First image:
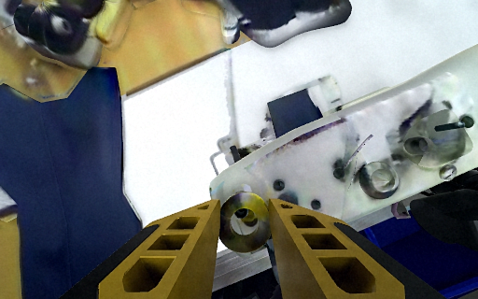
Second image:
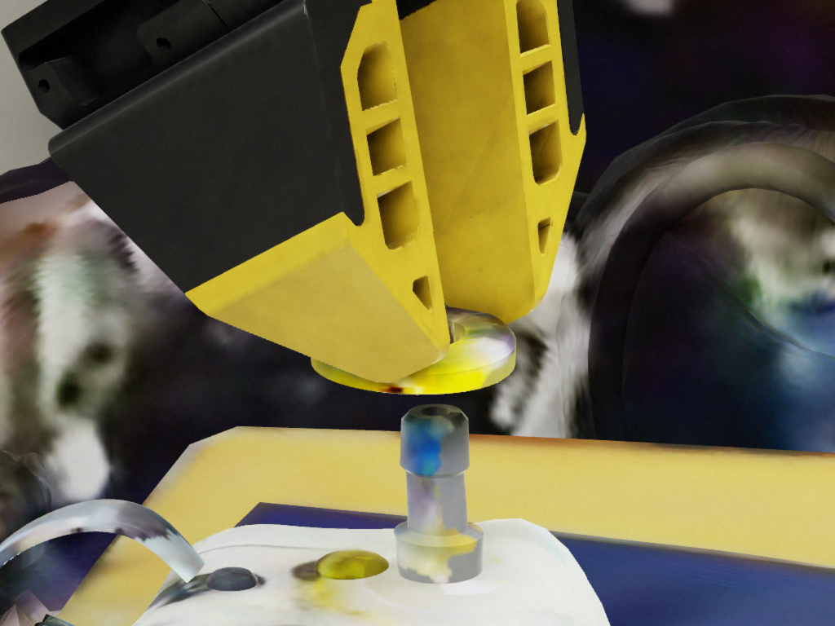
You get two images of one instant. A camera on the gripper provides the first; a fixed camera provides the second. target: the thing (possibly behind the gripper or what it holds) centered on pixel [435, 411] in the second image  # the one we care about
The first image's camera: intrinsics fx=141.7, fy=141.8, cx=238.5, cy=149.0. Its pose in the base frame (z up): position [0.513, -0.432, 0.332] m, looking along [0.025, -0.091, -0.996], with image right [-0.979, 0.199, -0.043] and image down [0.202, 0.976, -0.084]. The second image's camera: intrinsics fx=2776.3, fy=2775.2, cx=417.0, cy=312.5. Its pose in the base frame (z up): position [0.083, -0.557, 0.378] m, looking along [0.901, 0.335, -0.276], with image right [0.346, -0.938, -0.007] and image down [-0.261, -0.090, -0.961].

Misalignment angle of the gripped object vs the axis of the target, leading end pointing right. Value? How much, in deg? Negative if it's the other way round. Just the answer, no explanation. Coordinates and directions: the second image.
-1
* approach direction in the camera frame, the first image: [0.04, 0.08, 1.00]
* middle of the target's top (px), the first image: (240, 210)
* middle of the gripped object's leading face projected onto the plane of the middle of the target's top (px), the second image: (415, 412)
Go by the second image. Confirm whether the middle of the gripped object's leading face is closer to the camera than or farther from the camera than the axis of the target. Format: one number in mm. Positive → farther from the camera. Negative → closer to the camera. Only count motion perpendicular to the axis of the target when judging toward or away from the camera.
-0.5
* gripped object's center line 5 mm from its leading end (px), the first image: (243, 223)
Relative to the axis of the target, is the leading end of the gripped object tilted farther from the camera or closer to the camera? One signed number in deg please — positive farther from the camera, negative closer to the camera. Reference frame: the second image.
1
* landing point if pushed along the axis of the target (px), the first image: (243, 214)
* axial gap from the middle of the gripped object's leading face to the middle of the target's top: 9.3 mm
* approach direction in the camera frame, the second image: [0.01, 0.96, 0.28]
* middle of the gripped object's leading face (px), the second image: (415, 362)
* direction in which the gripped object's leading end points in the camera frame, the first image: [0.04, 0.11, 0.99]
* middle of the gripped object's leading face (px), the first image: (243, 220)
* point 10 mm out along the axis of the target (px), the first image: (240, 216)
